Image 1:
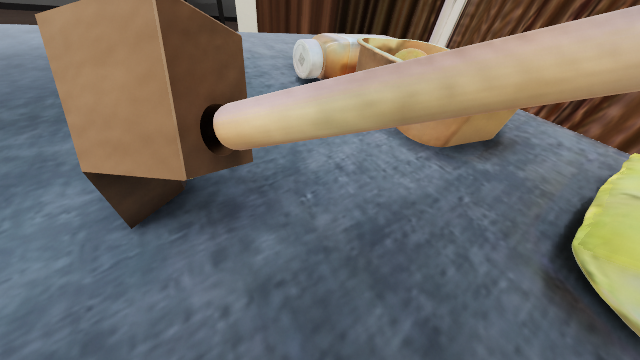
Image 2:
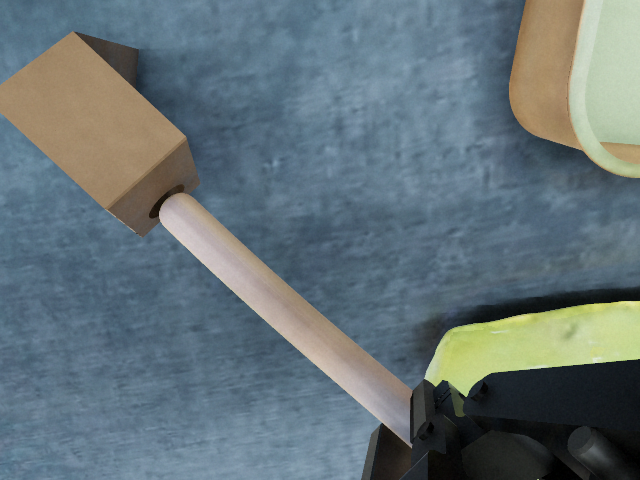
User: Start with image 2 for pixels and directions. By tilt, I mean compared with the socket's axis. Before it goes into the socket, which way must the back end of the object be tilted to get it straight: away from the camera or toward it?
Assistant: The back end must be tilted 8° away from the camera.
